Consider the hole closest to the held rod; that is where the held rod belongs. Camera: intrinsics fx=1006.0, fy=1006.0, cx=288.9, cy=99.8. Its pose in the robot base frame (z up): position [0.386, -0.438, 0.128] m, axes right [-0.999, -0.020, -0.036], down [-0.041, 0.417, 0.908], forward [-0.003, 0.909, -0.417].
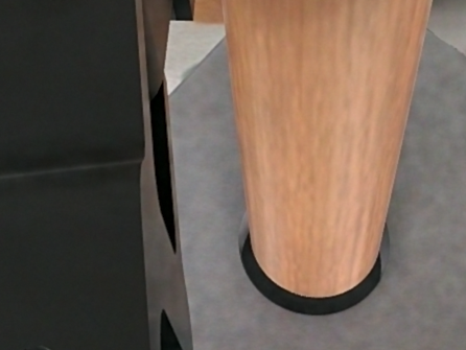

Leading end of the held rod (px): (315, 236)
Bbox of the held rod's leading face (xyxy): [250, 178, 379, 298]
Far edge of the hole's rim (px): (324, 170)
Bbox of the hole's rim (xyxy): [239, 170, 389, 315]
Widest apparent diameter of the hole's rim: 152 px
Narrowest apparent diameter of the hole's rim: 144 px
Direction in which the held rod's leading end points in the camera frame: [0.00, 0.53, 0.85]
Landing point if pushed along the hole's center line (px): (314, 242)

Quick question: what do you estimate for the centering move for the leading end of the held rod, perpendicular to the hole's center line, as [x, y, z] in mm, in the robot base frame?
[0.1, 0.0, -0.2]

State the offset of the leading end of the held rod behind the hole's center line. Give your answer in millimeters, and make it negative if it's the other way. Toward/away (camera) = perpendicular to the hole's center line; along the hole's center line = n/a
0

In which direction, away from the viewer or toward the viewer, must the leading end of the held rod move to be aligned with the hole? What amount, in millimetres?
0 mm

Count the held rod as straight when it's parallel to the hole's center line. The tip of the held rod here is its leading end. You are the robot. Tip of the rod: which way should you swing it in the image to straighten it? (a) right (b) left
b

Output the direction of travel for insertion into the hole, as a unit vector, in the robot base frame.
[0.00, 1.00, 0.00]

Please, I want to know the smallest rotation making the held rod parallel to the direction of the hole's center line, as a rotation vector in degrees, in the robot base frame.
[-7, 0, -1]

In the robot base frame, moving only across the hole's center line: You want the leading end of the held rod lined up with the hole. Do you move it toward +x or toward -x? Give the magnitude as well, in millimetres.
0 mm

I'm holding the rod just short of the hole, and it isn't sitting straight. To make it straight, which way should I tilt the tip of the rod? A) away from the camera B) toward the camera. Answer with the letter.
A

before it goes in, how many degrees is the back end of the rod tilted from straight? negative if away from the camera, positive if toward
-7°
